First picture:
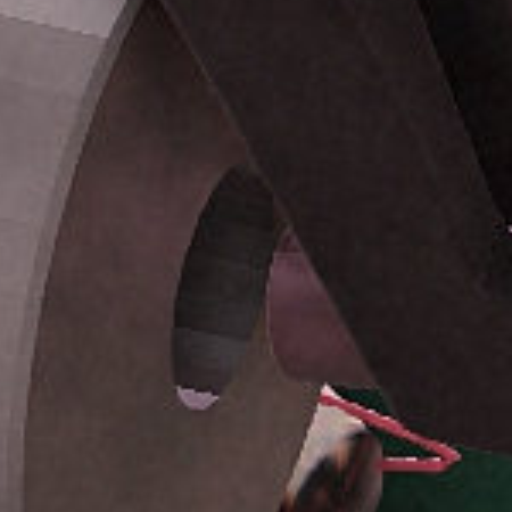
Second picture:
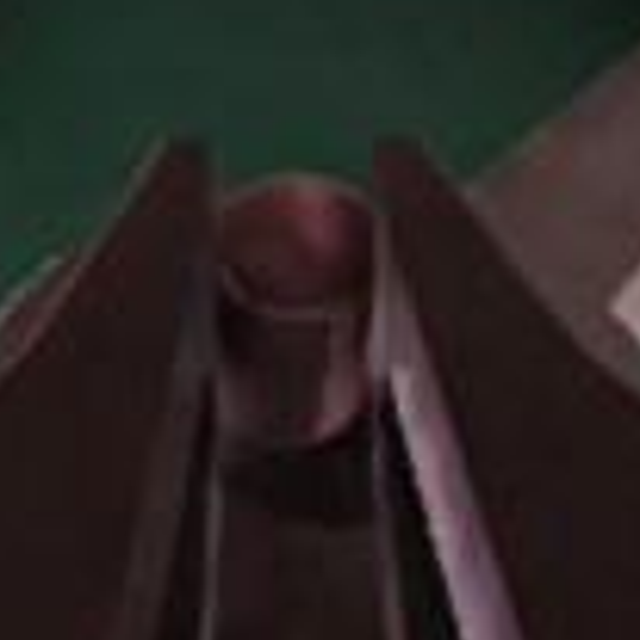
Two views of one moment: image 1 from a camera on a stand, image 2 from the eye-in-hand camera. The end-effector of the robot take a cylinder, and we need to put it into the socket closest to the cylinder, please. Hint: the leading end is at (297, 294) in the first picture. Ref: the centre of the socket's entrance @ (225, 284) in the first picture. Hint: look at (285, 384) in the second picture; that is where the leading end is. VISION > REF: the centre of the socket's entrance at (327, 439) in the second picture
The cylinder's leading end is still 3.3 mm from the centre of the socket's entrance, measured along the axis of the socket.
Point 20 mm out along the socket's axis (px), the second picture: (357, 256)
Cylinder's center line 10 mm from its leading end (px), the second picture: (293, 310)
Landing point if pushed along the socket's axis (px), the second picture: (281, 411)
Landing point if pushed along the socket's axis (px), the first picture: (247, 283)
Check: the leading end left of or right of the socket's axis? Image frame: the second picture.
Left
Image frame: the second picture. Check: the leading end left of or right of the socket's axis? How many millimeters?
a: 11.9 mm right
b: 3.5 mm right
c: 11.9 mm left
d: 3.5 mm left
d
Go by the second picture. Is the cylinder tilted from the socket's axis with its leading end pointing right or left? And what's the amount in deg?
0°
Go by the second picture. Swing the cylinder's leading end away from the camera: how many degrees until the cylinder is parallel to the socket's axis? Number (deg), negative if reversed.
-8
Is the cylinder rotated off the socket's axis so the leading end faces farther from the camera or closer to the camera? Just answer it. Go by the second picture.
Farther
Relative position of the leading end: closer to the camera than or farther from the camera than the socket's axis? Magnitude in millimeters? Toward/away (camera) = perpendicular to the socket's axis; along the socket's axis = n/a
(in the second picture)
2.0 mm farther
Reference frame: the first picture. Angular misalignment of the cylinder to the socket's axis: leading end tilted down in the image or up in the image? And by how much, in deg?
7° down
